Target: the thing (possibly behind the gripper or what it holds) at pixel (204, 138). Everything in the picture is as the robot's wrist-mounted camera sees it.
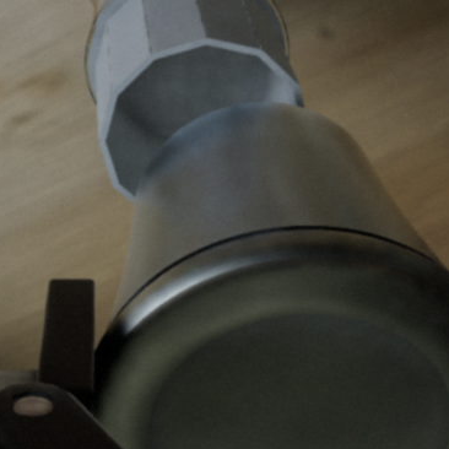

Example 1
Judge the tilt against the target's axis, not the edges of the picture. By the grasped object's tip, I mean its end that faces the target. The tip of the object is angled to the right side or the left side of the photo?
It is angled to the right side.

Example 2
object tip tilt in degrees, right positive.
2.5

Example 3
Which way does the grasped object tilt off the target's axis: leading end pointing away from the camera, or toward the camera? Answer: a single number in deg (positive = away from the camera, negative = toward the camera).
-0.9

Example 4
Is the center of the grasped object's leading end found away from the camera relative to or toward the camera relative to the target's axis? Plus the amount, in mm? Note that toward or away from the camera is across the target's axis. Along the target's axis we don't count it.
away, 13.4 mm

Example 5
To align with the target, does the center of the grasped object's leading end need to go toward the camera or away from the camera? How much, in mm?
toward, 13.4 mm
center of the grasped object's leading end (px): x=254, y=209
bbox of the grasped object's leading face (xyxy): [134, 101, 377, 305]
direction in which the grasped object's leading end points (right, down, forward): [0.04, -0.55, 0.84]
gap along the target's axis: 9.7 mm
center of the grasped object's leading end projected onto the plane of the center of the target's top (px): x=247, y=186
